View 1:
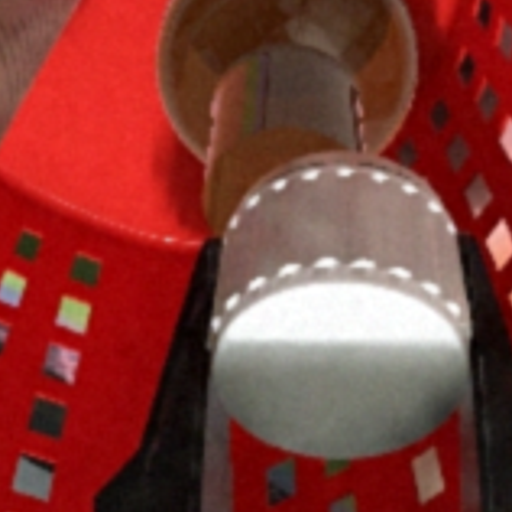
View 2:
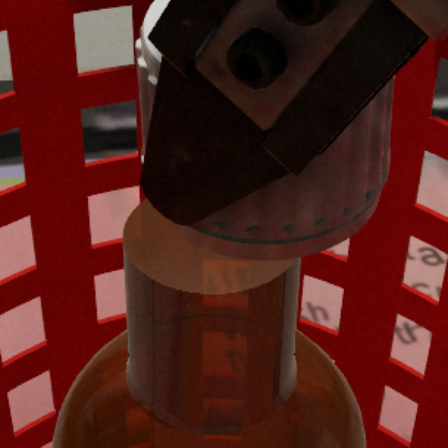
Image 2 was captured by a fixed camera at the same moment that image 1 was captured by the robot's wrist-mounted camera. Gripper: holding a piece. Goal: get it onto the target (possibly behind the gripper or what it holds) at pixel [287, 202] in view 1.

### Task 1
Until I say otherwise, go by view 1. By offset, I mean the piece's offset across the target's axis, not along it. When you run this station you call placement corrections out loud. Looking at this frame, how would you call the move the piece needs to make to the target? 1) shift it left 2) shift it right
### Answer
1
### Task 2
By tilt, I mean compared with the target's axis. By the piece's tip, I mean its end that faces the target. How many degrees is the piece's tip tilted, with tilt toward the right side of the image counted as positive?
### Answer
3°
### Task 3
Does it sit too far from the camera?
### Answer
Yes.
